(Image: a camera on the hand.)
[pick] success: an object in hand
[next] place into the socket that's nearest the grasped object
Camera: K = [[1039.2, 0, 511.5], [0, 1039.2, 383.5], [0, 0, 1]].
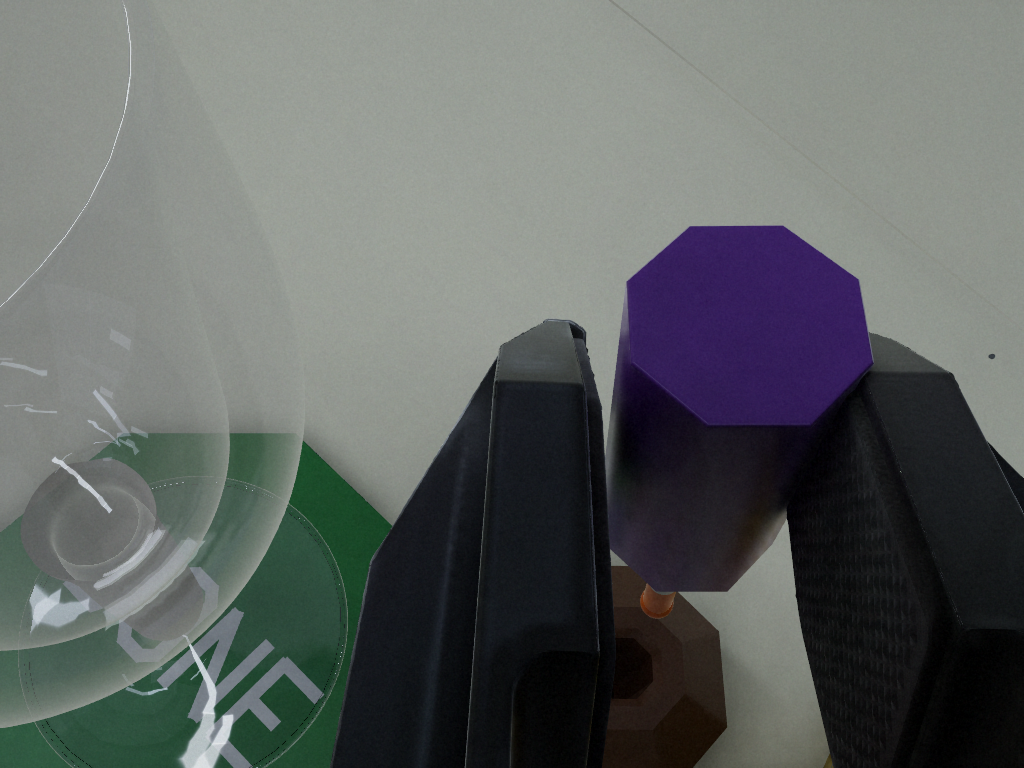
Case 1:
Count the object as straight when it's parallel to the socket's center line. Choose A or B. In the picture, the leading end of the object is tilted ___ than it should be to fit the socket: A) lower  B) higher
A

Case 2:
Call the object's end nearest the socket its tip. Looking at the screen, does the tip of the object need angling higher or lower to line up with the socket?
Higher

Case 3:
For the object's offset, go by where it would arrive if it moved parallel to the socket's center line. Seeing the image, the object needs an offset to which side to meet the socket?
The right

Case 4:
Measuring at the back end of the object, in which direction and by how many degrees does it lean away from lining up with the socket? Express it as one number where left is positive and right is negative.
+8°
